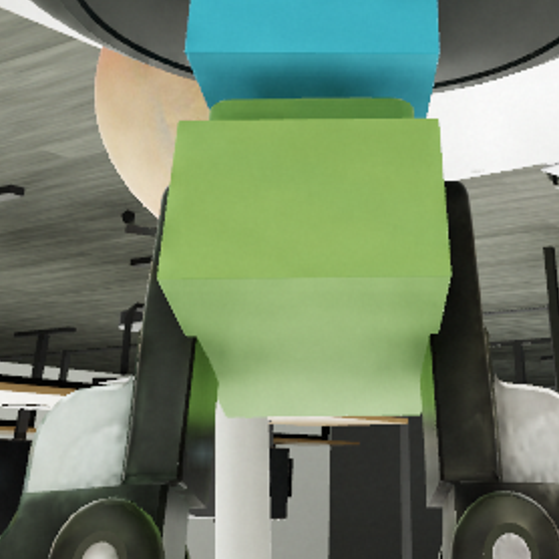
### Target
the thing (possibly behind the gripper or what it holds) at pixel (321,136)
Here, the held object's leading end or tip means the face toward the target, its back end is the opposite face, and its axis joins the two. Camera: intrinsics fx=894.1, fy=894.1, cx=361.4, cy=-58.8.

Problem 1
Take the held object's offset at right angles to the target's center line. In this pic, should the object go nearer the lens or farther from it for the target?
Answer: Nearer
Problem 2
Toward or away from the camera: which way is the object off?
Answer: Away from the camera
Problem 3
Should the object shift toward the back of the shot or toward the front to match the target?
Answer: Toward the front
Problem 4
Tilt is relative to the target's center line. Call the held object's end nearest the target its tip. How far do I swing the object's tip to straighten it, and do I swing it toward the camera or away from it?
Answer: 9°, toward the camera
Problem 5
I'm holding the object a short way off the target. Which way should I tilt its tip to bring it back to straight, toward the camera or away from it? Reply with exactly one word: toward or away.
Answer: toward
